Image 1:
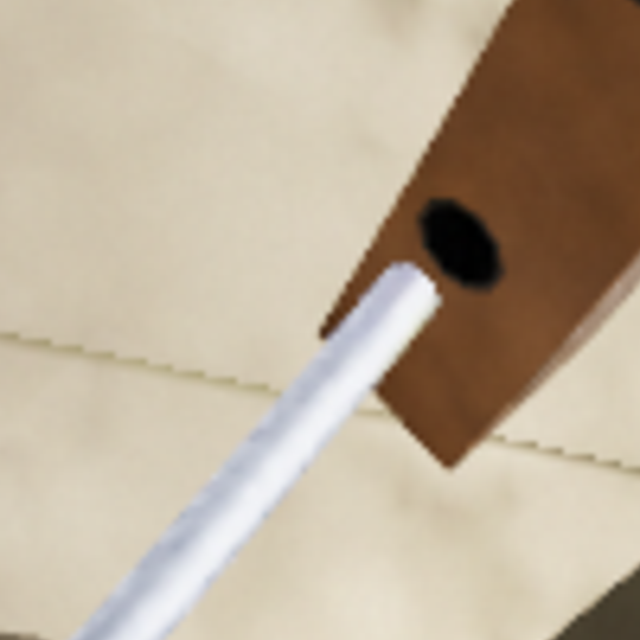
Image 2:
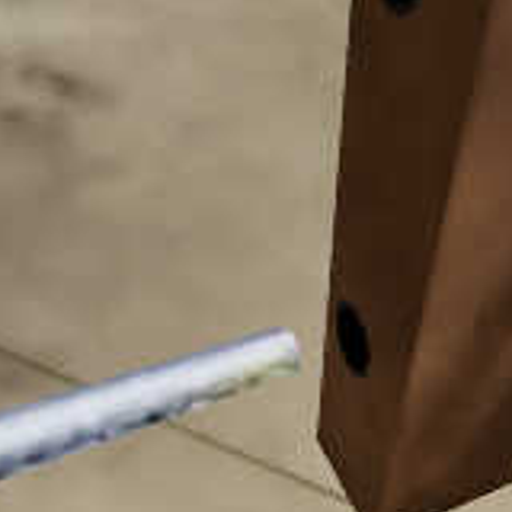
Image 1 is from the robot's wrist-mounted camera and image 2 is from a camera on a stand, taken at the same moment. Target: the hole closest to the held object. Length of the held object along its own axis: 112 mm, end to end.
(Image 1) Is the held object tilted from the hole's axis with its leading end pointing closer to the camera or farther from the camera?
farther

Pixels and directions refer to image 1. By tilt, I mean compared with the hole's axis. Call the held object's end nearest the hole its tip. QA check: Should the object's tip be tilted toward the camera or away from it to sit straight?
The tip should be tilted 5° toward the camera.

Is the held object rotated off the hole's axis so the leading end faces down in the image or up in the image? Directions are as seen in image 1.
up
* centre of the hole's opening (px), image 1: (460, 245)
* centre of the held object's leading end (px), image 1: (413, 287)
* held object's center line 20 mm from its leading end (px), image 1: (304, 421)
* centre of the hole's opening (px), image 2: (351, 339)
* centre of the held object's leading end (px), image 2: (290, 349)
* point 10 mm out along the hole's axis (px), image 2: (279, 357)
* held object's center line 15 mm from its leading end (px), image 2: (169, 389)
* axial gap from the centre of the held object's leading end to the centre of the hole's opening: 9 mm
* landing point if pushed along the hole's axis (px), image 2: (354, 333)
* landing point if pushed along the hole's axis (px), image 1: (468, 240)

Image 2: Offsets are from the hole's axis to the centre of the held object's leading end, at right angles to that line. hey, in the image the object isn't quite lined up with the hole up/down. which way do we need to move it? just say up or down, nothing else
down
